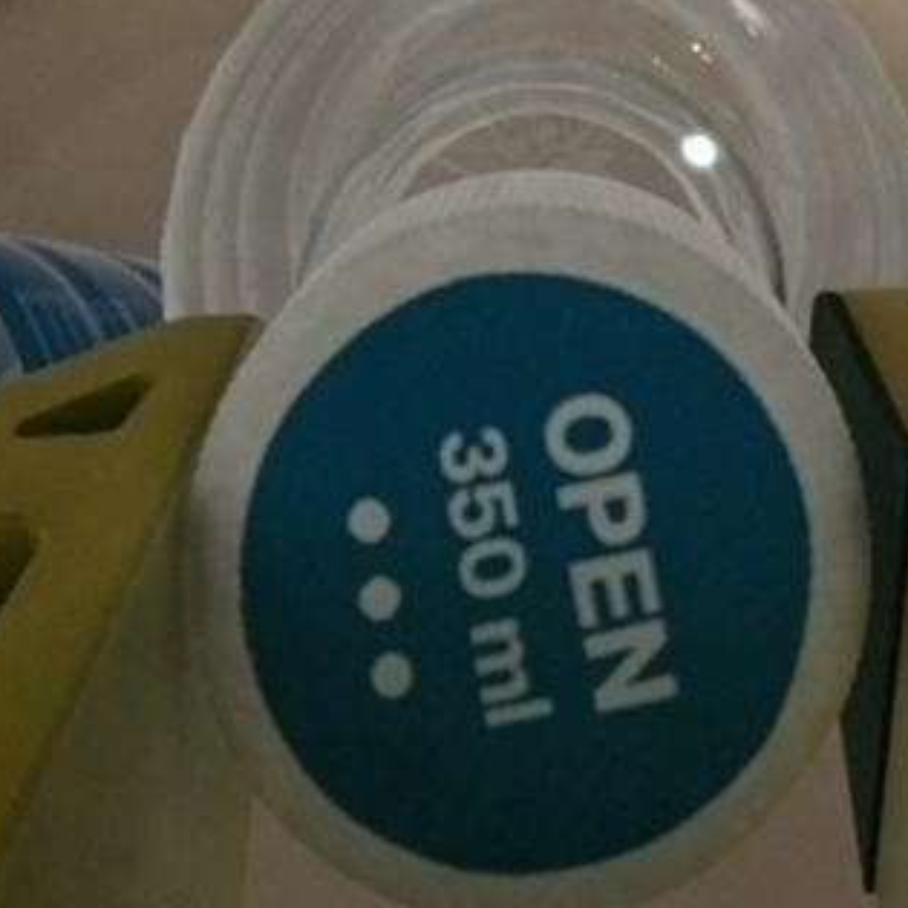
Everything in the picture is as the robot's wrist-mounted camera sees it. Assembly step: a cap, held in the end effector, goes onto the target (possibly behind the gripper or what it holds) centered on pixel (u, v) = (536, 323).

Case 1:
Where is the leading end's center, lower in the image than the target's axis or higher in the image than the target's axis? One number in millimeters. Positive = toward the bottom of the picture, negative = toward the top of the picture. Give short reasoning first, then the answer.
Leading end at (533, 473), target at (536, 323)
Gap along the axis ≈ 3.2 mm
Pushed straight on, it lands at (535, 460)
Its miss has a component of 137.5 px toward the bottom of the picture
Scale that way ≈ 19.59 px/mm
Offset = 137.5 / 19.59 = 7.0 mm
Answer: 7.0
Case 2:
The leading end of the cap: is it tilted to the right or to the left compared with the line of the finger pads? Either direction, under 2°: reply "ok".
ok
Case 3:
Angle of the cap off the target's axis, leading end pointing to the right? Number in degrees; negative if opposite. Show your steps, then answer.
Leading end at (533, 473)
10 mm back along its center line: (530, 532)
If it were straight, that would be at (527, 518)
The difference has a component of 2.5 px to the right
At about 22.06 px/mm, that's 2.5 / 22.06 = 0.1 mm
Its back end leans asin(0.1 / 10) = 1° that way, so its leading end points to the left
Answer: -1
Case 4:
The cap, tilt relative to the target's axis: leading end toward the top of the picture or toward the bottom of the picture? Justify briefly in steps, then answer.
Leading end at (533, 473)
10 mm back along its center line: (530, 532)
If it were straight, that would be at (527, 518)
The difference has a component of 13.8 px toward the bottom of the picture
At about 23.44 px/mm, that's 13.8 / 23.44 = 0.6 mm
Its back end leans asin(0.6 / 10) = 3° that way, so its leading end points toward the top of the picture
Answer: Up
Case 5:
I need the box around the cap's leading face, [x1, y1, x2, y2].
[236, 171, 829, 789]
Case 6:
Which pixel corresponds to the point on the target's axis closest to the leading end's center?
(534, 330)
